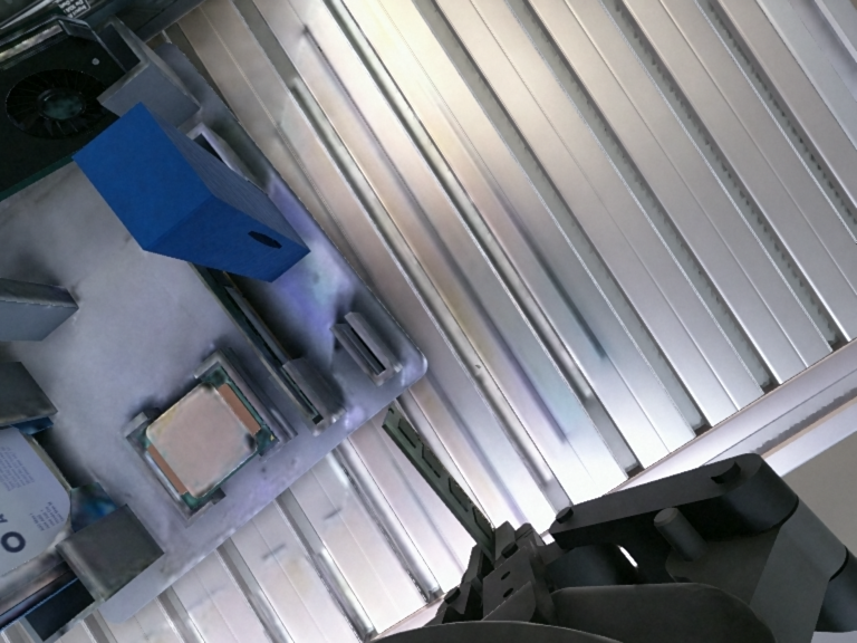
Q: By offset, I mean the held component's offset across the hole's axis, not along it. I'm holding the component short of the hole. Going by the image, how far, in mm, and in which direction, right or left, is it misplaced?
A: 3.9 mm, left
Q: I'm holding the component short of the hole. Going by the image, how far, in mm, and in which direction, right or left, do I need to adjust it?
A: 3.9 mm, right
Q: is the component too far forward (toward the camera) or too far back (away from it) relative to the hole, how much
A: too far forward, 20.5 mm
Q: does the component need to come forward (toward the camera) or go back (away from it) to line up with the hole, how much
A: back, 20.5 mm
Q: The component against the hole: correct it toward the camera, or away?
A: away
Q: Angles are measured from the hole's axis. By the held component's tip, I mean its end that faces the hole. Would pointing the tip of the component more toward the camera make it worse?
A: Yes
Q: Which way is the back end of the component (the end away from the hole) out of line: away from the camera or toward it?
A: Away from the camera
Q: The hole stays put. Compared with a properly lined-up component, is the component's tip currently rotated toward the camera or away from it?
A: The tip is rotated 3° toward the camera.
